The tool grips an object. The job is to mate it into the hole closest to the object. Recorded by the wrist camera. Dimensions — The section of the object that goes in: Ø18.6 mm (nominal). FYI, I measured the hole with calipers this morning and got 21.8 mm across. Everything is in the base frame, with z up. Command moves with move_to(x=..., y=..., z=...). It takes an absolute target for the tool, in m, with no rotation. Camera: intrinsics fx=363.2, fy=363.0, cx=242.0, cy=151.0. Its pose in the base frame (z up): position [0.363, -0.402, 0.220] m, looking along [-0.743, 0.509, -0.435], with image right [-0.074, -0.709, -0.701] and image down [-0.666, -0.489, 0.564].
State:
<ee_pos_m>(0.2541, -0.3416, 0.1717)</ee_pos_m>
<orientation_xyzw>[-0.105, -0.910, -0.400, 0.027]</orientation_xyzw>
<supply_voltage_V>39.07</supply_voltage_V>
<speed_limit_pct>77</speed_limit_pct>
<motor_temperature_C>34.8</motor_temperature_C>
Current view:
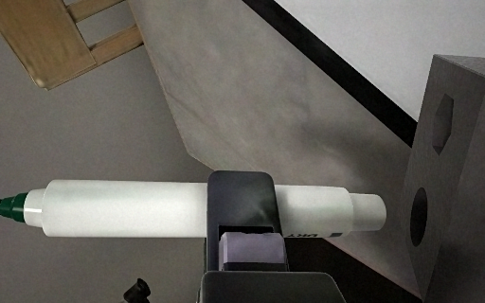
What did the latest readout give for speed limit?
77%

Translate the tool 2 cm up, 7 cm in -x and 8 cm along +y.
move_to(x=0.1841, y=-0.2616, z=0.1917)
